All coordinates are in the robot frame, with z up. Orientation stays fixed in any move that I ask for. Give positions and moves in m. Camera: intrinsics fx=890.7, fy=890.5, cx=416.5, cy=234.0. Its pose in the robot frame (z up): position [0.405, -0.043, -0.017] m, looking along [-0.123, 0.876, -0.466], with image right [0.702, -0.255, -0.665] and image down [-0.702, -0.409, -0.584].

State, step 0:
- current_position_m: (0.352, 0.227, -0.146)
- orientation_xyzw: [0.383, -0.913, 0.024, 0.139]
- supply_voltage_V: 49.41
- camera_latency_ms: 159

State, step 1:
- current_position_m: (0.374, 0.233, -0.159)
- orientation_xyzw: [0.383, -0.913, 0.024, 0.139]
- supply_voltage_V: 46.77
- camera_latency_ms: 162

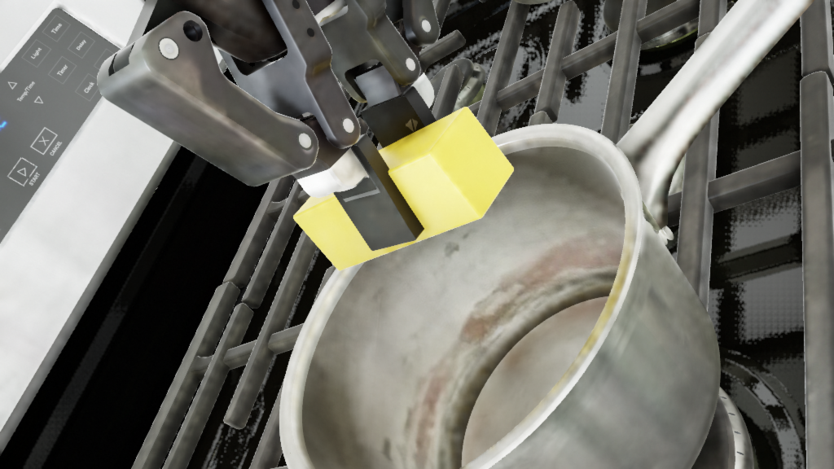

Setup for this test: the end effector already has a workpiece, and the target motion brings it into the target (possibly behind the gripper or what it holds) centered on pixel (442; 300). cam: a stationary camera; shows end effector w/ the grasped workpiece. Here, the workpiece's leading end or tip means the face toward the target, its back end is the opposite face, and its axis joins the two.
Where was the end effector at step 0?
(0.352, 0.227, -0.146)
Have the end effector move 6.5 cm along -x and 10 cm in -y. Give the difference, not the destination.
(-0.065, -0.100, 0.000)
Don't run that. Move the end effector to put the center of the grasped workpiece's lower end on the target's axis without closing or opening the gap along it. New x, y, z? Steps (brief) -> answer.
Now at (0.374, 0.233, -0.159)
Move by (-0.012, -0.025, 0.000)
x: 0.374 - 0.012 = 0.362
y: 0.233 - 0.025 = 0.208
z: -0.159 + 0.000 = -0.159
Answer: (0.362, 0.208, -0.159)
